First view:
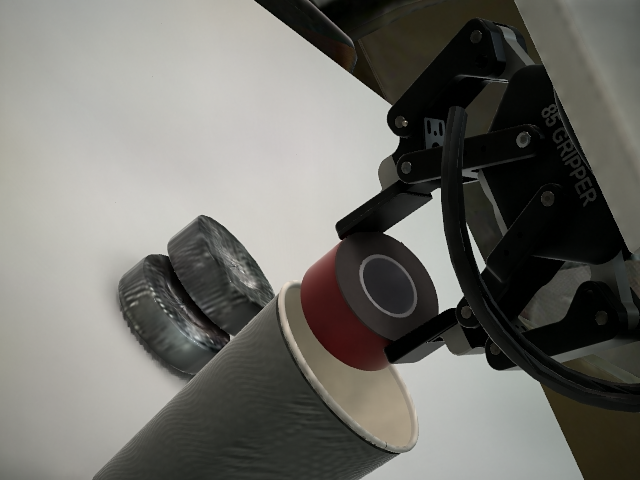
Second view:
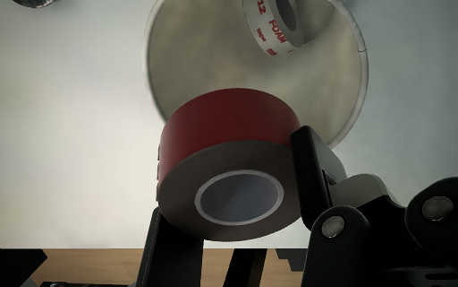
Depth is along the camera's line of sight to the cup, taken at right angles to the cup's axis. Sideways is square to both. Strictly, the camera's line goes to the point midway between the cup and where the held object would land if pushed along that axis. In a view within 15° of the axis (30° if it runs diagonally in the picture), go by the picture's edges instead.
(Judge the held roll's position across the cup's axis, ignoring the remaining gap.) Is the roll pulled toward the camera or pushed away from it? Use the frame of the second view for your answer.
pushed
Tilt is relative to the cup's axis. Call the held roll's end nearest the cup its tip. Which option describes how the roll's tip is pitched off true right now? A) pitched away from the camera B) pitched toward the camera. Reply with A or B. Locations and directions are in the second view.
B
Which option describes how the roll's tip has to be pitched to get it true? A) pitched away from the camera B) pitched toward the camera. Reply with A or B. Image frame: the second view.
A
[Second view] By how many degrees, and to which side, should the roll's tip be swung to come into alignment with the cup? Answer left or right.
22.6 degrees, right
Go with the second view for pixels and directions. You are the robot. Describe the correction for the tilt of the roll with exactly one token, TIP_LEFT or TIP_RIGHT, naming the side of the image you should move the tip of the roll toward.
TIP_RIGHT
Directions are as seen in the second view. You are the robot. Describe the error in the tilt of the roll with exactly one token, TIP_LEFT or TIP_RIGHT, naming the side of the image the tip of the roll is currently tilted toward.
TIP_LEFT
